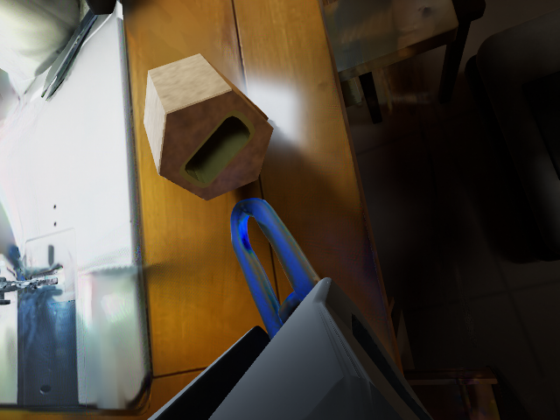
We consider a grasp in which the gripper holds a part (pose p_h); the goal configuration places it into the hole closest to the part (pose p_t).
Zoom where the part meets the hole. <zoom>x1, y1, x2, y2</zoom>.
<zoom>40, 80, 360, 400</zoom>
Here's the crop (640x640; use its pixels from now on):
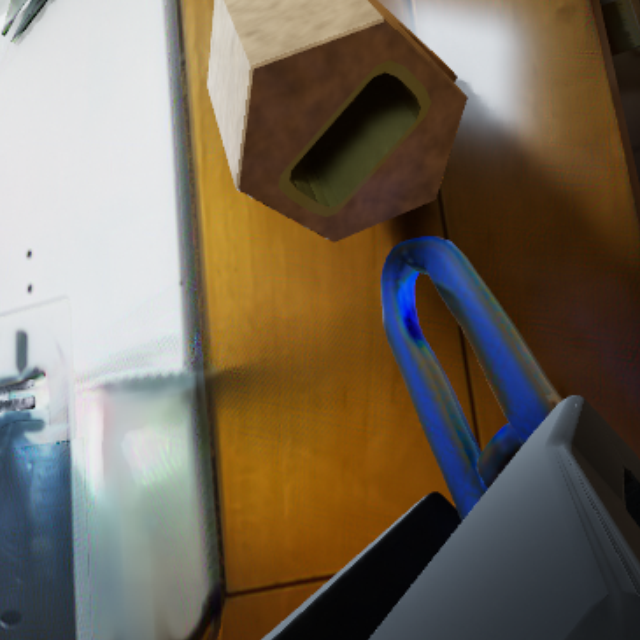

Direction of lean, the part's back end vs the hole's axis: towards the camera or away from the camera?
Away

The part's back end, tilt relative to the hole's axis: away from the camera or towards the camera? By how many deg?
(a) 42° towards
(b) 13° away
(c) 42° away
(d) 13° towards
b

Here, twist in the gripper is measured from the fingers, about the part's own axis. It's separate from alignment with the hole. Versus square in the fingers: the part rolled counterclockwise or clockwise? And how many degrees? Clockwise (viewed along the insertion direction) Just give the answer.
0°

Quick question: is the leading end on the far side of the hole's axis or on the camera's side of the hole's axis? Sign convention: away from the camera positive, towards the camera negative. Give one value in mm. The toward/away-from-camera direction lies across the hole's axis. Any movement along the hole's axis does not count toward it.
+19.3
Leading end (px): x=403, y=248
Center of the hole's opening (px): x=356, y=143
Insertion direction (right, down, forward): [-0.41, -0.60, 0.69]
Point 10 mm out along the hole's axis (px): x=372, y=170
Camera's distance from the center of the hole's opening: 12.1 cm
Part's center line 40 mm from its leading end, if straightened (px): x=489, y=404
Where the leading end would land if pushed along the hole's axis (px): x=387, y=220
